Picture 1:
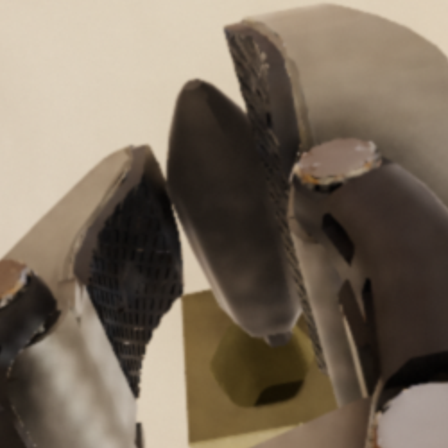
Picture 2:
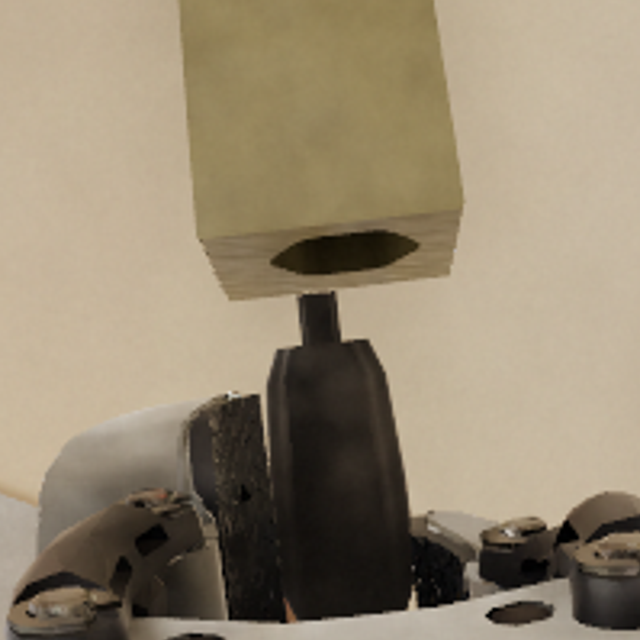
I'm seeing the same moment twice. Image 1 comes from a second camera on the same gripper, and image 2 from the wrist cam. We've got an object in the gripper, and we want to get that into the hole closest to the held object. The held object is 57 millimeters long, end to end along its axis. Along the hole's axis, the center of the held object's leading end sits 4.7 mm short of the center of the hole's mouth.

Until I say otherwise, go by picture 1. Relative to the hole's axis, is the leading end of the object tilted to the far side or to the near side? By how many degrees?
11° to the near side
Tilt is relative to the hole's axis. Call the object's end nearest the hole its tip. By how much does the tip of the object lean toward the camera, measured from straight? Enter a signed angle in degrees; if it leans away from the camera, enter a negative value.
11°
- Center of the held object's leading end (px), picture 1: (278, 336)
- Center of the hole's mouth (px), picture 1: (261, 358)
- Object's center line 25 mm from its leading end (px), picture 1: (246, 241)
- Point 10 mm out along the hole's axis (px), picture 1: (249, 333)
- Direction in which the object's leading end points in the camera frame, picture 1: [0.30, 0.74, 0.60]
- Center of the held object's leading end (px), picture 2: (316, 293)
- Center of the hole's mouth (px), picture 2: (345, 254)
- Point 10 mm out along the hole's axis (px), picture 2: (353, 324)
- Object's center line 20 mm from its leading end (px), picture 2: (332, 436)
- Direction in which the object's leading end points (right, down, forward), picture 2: [-0.11, -0.99, 0.08]
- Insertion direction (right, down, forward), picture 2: [-0.11, -0.95, 0.29]
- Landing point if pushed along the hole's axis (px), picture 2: (312, 260)
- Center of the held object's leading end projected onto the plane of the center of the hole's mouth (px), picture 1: (283, 348)
